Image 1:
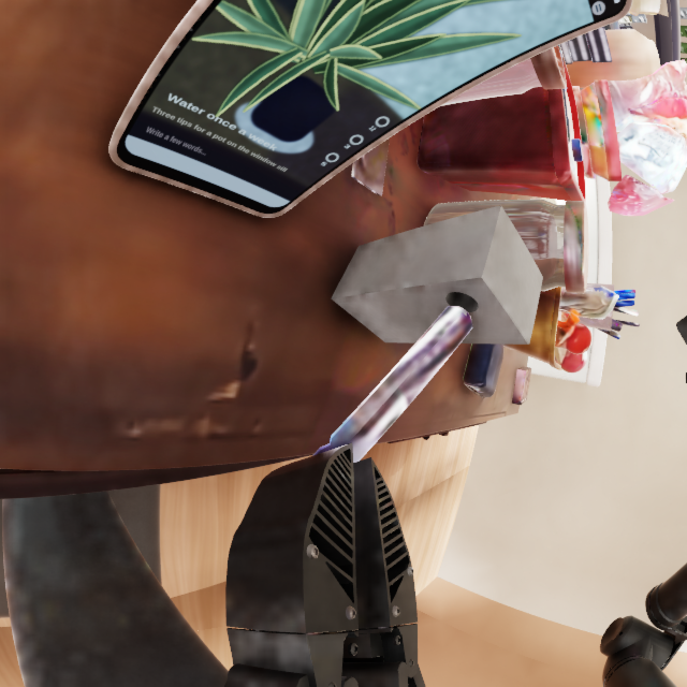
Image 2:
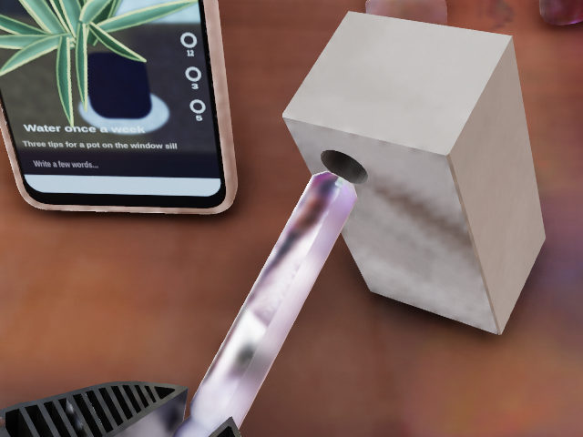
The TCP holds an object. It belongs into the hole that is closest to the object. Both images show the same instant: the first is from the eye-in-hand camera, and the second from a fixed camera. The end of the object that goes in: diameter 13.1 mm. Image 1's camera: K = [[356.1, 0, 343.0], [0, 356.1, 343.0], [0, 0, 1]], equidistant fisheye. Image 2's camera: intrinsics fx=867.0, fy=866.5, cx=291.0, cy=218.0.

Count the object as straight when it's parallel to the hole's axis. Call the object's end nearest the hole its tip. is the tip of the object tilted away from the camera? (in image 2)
no
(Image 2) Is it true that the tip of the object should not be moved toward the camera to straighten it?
Yes
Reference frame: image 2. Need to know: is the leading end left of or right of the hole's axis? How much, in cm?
0.0 cm
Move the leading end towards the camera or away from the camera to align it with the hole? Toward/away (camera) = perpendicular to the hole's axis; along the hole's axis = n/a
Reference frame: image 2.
away
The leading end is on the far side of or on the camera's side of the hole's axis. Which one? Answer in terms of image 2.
camera's side
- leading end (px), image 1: (463, 313)
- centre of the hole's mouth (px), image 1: (461, 302)
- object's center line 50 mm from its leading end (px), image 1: (378, 411)
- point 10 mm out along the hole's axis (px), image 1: (454, 323)
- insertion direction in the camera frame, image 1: [0.41, -0.86, 0.29]
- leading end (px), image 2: (339, 178)
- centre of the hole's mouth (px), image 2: (344, 167)
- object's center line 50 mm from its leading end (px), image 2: (248, 352)
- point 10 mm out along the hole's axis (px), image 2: (326, 197)
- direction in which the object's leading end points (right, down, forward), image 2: [0.47, -0.88, 0.03]
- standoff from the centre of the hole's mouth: 0.4 cm
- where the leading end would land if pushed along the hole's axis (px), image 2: (347, 165)
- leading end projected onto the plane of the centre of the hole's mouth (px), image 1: (466, 304)
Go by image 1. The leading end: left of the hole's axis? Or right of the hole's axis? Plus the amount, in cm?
right, 0.2 cm
